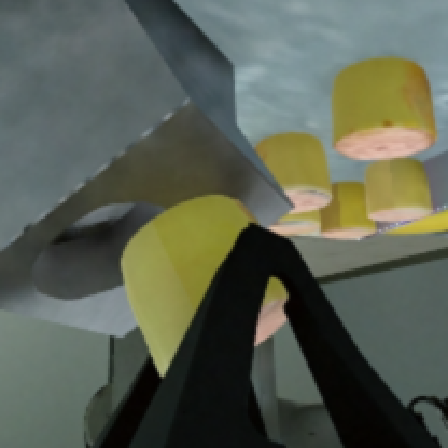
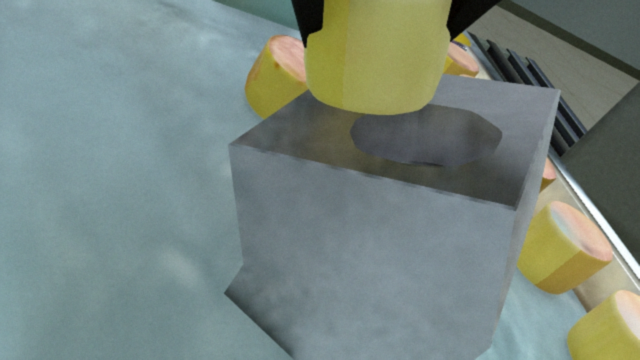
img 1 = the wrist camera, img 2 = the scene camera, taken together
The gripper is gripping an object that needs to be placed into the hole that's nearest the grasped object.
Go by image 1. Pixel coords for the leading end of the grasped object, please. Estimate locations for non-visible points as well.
[179, 229]

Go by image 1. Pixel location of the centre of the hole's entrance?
[105, 253]

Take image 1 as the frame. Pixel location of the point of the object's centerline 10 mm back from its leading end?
[195, 262]

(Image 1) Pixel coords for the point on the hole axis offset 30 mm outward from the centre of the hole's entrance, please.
[148, 356]

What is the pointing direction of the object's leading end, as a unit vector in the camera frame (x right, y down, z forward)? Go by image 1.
[-0.45, -0.76, 0.48]

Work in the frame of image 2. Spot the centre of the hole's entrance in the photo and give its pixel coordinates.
[424, 131]

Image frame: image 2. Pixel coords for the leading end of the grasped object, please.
[368, 98]

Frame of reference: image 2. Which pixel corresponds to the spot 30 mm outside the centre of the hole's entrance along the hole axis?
[433, 18]

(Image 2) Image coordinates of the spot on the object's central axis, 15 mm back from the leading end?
[374, 45]

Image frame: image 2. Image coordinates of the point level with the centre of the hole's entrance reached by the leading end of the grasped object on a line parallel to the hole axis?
[368, 111]

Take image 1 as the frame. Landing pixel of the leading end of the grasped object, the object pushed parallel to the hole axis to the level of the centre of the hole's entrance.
[172, 217]

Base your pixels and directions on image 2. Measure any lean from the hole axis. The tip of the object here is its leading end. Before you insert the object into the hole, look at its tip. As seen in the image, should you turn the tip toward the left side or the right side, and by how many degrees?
The right side, 5 degrees

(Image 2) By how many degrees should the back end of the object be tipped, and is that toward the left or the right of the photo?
5°, toward the left.

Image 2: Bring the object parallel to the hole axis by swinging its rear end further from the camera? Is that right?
no

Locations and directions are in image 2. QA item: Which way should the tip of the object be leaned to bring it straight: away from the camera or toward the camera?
The tip should be leaned 5° away from the camera.

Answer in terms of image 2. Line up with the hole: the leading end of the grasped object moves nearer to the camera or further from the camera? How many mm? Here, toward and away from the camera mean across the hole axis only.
12 mm nearer

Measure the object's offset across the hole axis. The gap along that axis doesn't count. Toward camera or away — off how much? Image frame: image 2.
12 mm away from the camera.

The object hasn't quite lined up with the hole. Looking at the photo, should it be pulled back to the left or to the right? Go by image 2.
It should be pulled back to the right.

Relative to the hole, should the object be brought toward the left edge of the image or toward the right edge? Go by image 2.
It should be brought toward the right edge.

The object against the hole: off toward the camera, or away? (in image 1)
toward the camera
